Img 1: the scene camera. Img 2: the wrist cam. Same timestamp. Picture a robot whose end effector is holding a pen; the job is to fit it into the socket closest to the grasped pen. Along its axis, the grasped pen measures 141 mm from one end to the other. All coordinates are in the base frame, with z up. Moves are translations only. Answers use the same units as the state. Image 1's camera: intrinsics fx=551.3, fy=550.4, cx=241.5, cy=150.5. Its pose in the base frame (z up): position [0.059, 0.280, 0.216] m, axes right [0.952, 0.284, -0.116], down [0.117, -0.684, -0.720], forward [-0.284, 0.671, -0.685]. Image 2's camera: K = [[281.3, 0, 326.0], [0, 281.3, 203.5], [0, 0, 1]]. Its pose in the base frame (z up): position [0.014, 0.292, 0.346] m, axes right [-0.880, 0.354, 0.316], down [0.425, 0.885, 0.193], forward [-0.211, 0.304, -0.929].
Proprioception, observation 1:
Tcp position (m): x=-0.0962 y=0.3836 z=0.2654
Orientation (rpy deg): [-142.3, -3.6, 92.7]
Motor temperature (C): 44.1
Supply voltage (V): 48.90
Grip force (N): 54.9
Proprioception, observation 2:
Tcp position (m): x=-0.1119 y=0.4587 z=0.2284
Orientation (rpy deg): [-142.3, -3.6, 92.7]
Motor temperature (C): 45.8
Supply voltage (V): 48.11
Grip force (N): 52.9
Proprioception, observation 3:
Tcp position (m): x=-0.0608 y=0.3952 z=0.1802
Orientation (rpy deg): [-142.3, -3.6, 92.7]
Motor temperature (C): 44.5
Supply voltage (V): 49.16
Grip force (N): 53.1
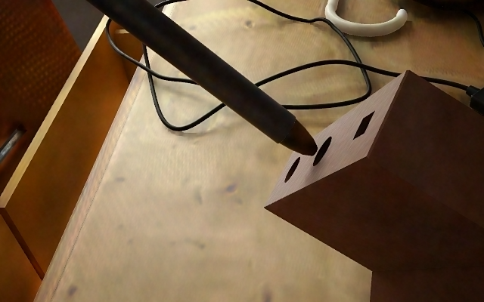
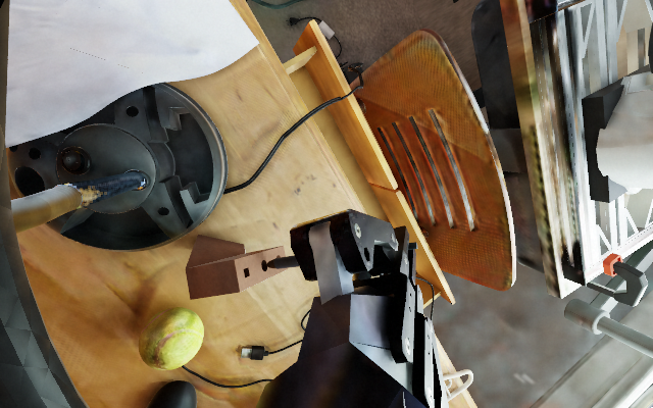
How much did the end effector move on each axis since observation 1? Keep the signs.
x=0.0354 y=0.0116 z=-0.0852
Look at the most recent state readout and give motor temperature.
44.5 C
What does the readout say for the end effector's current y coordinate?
0.3952 m
